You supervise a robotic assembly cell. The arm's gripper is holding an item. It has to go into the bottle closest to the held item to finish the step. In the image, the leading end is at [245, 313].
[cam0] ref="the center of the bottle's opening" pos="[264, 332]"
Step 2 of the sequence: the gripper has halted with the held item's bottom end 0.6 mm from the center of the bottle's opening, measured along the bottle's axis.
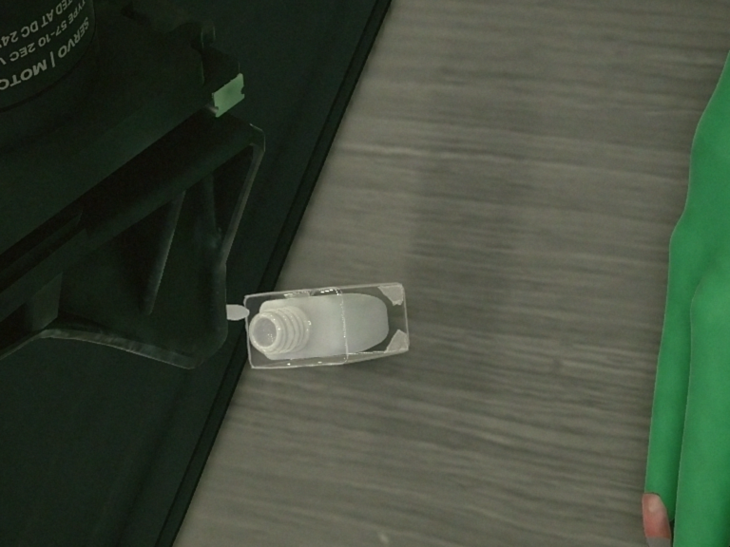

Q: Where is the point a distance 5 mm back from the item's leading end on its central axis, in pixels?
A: [234, 312]
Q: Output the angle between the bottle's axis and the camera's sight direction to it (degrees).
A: 37°
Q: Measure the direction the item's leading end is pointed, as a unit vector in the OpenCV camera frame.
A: [0.54, 0.05, 0.84]
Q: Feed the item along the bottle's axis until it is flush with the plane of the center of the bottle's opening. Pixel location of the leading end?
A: [246, 313]
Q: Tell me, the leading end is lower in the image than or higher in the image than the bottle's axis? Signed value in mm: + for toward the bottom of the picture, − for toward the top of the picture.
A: -5.5
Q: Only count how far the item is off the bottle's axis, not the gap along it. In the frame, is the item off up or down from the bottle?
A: up
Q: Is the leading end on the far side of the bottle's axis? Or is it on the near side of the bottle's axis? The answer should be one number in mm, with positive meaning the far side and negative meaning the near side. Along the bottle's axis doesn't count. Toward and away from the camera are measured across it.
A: 4.7
